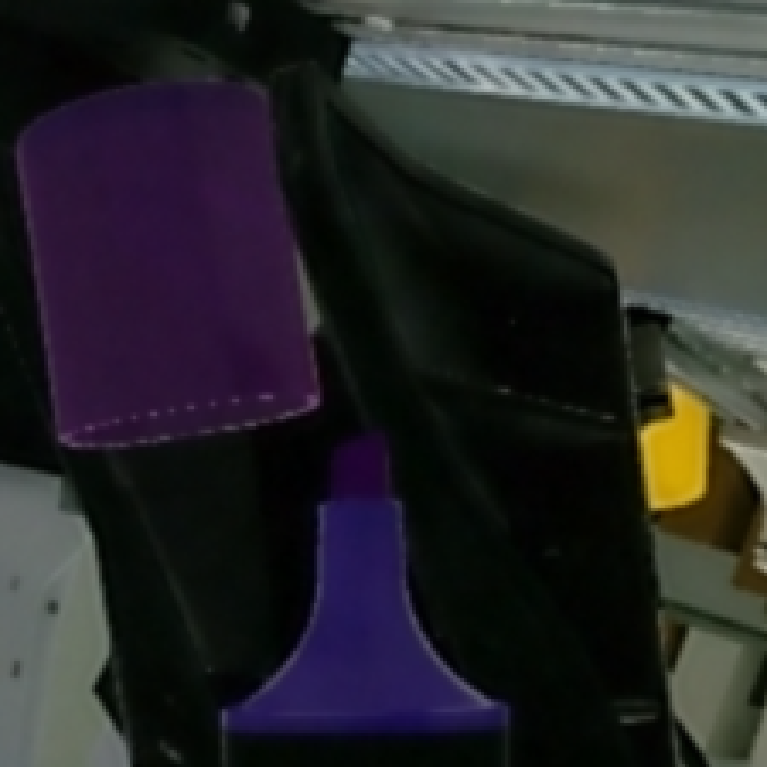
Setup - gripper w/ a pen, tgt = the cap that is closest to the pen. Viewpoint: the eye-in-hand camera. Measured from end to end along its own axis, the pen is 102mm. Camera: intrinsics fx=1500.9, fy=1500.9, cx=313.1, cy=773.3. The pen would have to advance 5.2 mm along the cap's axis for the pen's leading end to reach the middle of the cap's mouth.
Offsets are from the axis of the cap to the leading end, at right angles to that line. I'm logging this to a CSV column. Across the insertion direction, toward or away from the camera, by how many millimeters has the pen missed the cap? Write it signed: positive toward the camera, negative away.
11.8

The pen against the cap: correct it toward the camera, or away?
away

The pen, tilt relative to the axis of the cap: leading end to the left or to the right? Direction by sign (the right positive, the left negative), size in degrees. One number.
7

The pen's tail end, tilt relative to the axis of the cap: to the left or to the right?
left
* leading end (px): [360, 431]
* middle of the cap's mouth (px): [190, 422]
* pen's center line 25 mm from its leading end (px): [365, 696]
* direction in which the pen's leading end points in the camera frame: [-0.02, -0.99, -0.12]
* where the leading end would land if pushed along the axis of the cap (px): [352, 375]
